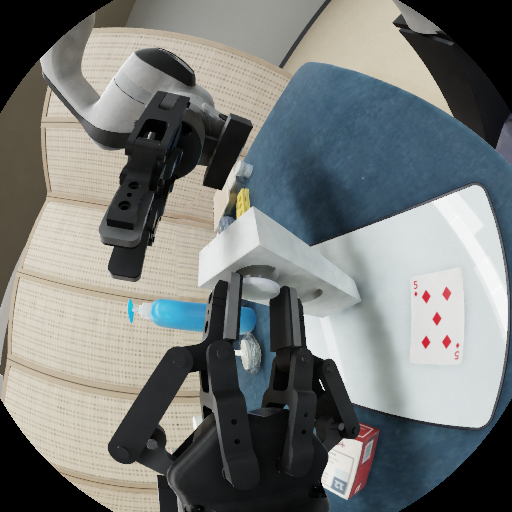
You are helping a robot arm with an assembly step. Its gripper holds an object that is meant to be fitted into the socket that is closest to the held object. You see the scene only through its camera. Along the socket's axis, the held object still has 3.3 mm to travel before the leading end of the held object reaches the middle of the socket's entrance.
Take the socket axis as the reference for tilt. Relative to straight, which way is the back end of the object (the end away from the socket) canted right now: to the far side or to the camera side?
Far side
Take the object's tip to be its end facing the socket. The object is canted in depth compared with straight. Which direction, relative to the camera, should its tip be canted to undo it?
Away from the camera
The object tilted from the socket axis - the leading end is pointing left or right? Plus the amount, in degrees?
10 degrees right
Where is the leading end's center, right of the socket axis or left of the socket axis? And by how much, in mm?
0.2 mm right
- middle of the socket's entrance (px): (255, 277)
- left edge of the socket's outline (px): (231, 280)
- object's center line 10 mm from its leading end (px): (255, 295)
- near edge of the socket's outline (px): (253, 265)
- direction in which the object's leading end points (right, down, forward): [0.05, -0.86, 0.50]
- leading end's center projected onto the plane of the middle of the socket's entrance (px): (255, 276)
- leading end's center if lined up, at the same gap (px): (255, 282)
